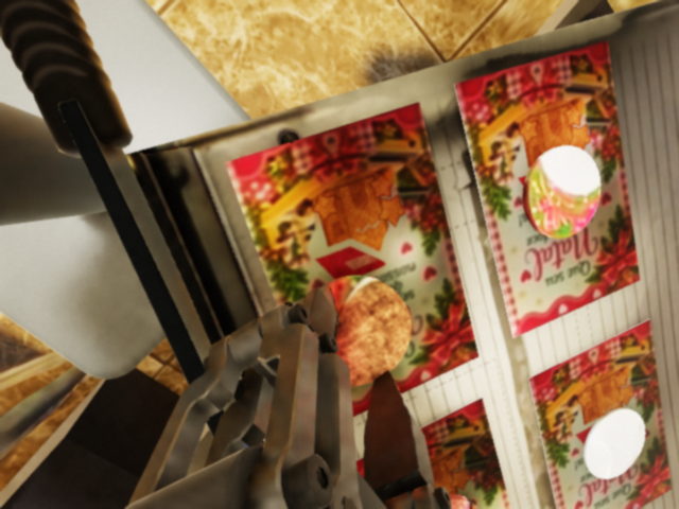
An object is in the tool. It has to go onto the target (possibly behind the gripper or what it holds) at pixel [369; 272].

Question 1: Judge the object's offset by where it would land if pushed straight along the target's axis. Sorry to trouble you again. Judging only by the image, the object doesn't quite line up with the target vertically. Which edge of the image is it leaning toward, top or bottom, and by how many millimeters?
Bottom, 22.1 mm
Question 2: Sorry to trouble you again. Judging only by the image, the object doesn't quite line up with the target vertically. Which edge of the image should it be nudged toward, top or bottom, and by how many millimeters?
Top, 22.1 mm
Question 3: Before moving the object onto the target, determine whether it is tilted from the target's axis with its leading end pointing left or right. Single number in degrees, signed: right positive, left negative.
7
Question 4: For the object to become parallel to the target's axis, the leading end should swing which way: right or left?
Left
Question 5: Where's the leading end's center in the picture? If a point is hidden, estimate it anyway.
(354, 330)
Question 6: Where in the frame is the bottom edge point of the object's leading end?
(353, 381)
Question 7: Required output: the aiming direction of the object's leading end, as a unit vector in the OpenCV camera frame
[-0.13, -0.20, 0.97]
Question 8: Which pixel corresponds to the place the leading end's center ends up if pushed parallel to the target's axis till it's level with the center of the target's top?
(342, 316)
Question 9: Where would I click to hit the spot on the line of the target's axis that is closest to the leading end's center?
(384, 281)
